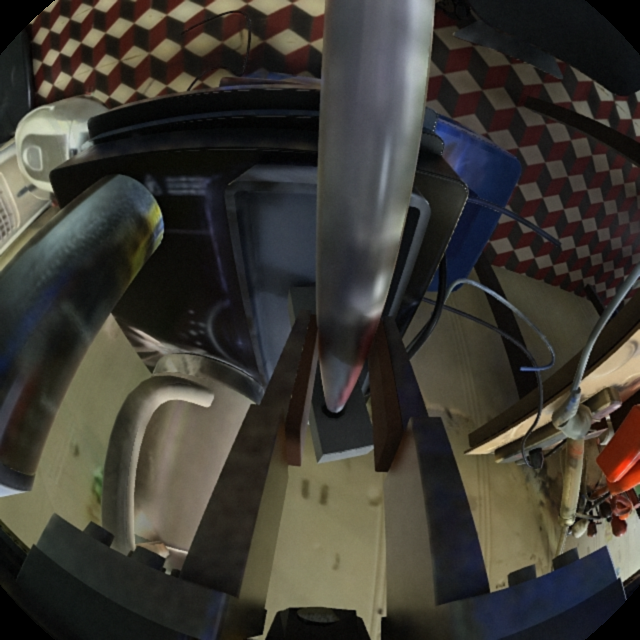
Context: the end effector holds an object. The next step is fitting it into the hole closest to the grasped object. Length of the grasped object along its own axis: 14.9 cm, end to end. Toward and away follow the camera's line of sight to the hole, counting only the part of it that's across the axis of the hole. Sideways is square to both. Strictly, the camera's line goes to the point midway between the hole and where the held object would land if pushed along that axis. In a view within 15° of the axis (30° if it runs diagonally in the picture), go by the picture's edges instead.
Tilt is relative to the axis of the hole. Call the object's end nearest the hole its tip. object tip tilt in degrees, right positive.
7
